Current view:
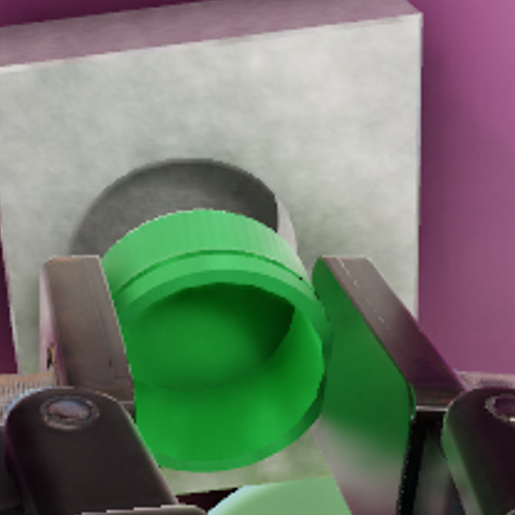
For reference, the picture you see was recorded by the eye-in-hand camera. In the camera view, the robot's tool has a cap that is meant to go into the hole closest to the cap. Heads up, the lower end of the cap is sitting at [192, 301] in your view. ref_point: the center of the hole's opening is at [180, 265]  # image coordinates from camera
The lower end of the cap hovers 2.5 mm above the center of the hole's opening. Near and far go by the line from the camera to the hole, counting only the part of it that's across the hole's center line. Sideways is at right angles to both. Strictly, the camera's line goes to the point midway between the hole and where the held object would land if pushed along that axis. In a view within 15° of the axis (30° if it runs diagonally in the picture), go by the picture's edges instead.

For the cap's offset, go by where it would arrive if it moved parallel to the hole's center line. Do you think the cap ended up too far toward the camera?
No
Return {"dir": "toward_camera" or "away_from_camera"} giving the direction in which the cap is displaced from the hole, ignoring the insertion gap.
{"dir": "away_from_camera"}
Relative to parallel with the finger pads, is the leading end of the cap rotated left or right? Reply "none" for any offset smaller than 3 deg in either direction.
none
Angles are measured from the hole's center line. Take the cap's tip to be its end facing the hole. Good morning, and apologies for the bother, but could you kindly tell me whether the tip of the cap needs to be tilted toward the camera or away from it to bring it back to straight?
Away
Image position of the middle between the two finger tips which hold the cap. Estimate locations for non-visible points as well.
[199, 326]
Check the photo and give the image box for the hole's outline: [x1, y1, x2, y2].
[65, 157, 296, 365]
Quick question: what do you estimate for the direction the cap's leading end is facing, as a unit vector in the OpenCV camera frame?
[-0.01, -0.49, 0.87]
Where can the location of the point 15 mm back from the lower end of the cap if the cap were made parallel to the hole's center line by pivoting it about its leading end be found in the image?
[214, 359]
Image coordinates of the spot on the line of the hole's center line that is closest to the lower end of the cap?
[184, 273]
